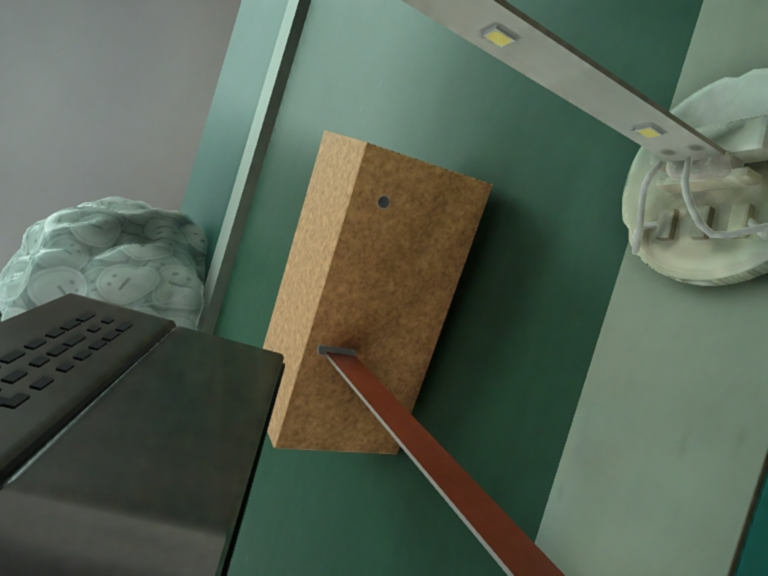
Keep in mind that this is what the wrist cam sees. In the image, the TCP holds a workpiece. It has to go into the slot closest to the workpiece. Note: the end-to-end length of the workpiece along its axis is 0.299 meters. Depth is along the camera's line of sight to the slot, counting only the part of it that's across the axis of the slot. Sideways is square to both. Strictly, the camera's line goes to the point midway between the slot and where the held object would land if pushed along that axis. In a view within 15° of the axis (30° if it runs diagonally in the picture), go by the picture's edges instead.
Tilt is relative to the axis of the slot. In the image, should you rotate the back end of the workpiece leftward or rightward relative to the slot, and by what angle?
Leftward, 2°
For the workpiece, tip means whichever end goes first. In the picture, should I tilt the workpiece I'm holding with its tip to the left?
No
